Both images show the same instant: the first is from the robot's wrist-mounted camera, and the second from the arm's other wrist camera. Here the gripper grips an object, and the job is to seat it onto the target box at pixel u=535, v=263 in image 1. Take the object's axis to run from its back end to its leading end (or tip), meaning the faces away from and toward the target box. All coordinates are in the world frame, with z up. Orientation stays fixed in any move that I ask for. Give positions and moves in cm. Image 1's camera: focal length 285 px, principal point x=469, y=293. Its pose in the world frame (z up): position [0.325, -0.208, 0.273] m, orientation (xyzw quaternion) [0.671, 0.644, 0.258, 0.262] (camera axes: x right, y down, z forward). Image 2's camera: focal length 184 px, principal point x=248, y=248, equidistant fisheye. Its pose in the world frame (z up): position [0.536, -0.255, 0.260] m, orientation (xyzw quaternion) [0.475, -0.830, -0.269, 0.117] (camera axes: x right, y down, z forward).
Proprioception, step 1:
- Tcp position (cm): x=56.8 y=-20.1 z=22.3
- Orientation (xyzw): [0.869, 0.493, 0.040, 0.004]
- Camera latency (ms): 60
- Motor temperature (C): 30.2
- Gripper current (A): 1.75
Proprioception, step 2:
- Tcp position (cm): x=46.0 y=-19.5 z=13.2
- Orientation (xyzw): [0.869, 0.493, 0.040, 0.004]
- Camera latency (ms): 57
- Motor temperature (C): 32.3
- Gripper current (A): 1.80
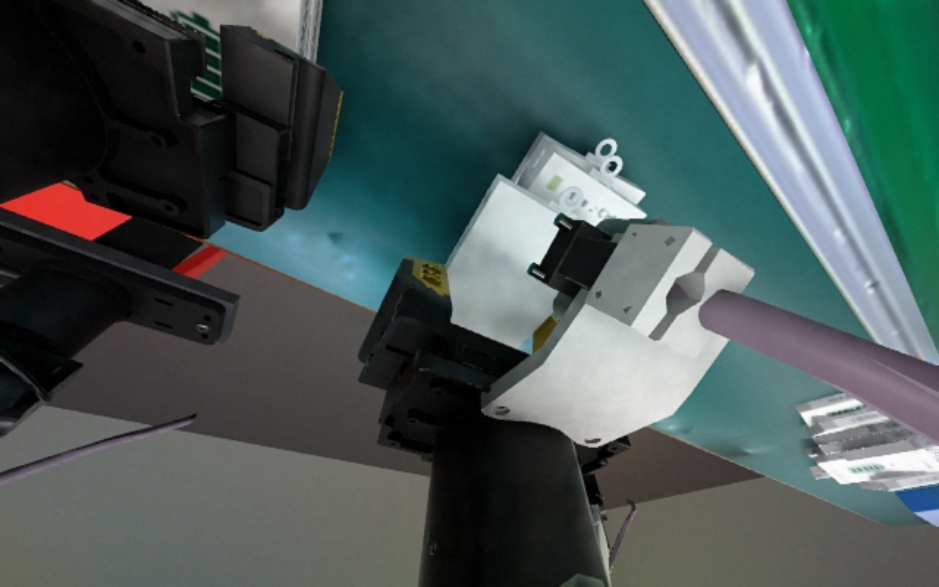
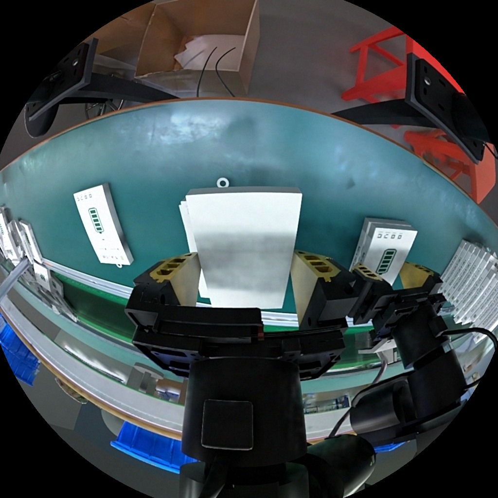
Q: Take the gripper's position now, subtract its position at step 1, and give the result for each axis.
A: x=-10.8 y=0.6 z=-9.1
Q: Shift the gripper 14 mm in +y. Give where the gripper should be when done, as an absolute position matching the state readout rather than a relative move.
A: x=46.0 y=-18.1 z=13.2
